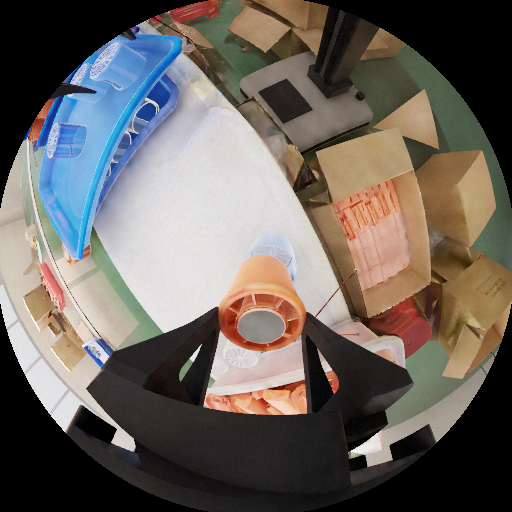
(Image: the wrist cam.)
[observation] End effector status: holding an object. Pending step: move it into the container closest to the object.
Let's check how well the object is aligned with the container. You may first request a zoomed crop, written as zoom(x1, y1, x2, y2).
zoom(230, 230, 350, 350)
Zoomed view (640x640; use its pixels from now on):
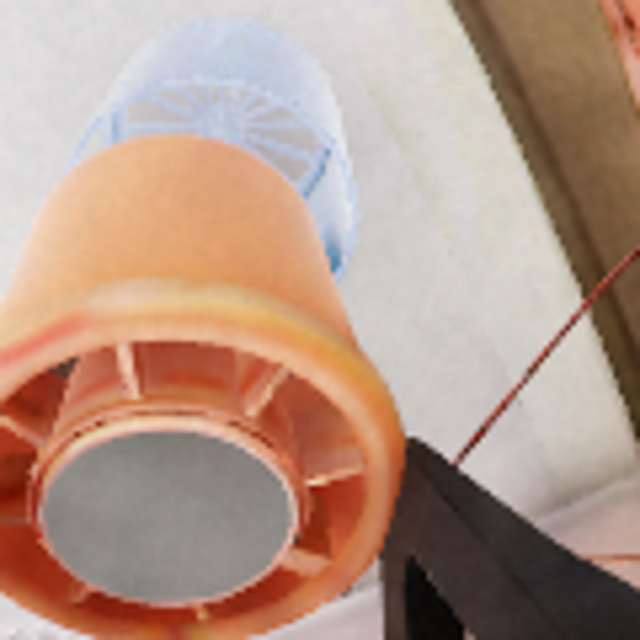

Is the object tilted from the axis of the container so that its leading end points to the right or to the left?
Left

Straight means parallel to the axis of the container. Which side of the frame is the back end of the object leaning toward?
Right

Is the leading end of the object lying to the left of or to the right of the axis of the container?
Left

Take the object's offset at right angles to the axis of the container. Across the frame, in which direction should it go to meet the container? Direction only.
right

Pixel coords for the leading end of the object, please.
(174, 270)

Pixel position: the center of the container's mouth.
(206, 222)

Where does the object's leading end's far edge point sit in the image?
(151, 387)

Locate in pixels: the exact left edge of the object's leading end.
(27, 247)

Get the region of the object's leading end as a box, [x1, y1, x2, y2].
[27, 132, 321, 388]

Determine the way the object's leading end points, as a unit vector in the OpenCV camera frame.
[0.04, -0.38, 0.93]

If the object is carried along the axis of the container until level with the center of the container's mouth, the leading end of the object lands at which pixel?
(185, 219)
